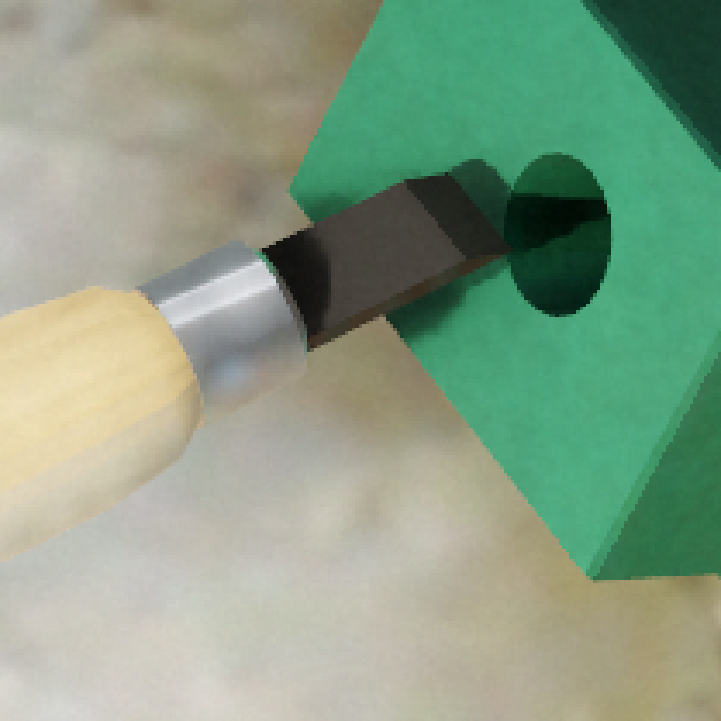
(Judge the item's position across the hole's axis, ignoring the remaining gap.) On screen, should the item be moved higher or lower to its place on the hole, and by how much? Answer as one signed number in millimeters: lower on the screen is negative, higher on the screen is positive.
-1.6 mm
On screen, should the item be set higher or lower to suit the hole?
lower
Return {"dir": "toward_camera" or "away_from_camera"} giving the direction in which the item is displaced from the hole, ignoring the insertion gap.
{"dir": "away_from_camera"}
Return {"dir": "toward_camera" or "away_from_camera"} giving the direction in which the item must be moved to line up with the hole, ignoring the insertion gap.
{"dir": "toward_camera"}
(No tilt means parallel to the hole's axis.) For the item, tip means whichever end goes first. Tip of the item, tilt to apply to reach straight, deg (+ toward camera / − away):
-20.8°
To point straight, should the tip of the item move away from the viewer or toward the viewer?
away
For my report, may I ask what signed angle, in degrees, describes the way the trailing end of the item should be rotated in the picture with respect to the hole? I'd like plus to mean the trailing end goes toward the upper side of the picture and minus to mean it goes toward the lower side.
+24.0°
